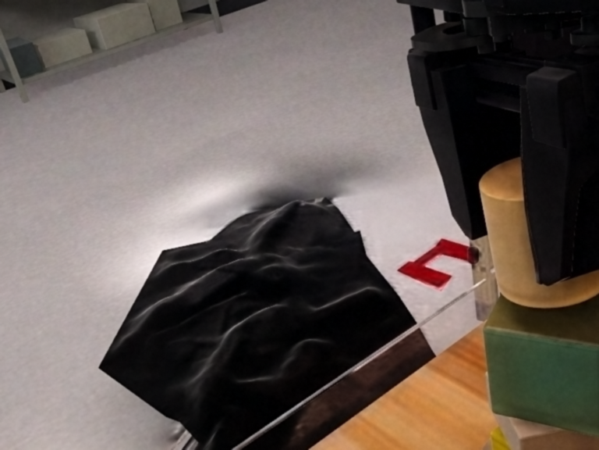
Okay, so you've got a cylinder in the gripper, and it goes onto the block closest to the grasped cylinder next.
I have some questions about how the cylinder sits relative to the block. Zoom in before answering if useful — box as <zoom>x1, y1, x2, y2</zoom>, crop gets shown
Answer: <zoom>379, 200, 599, 420</zoom>
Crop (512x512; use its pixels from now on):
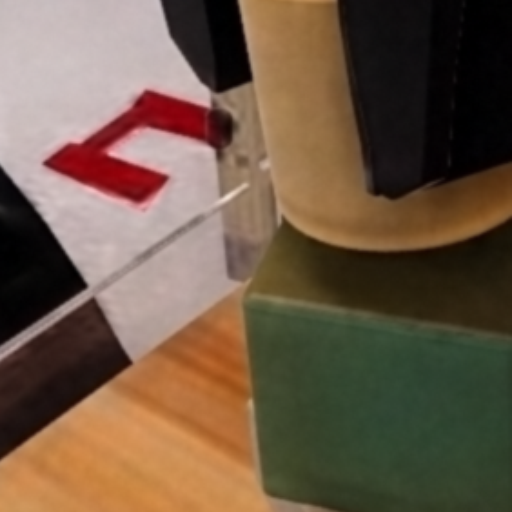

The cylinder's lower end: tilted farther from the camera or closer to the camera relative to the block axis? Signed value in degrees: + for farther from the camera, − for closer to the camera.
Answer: -3

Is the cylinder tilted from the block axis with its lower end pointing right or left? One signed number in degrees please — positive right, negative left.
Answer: 5

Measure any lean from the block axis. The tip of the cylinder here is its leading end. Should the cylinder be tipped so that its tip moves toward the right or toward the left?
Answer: Its tip should move toward the left.

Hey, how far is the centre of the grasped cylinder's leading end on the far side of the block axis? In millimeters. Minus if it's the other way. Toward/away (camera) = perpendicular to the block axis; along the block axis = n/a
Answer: 0.2

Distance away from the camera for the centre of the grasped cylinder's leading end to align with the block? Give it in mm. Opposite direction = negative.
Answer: -0.2

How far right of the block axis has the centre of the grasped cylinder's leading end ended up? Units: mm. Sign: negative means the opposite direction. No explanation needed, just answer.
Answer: 0.4

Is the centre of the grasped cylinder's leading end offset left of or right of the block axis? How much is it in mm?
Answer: 0.4 mm right

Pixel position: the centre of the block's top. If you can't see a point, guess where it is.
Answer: (402, 248)

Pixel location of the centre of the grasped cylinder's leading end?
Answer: (403, 185)

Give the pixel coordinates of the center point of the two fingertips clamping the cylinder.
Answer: (371, 107)

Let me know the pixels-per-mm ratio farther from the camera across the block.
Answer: 5.1

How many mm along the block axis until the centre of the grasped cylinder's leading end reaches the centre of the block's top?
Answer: 8.6 mm

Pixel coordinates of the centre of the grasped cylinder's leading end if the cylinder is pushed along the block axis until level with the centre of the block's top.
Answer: (406, 247)

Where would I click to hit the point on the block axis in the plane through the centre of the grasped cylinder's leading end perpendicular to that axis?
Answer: (399, 186)
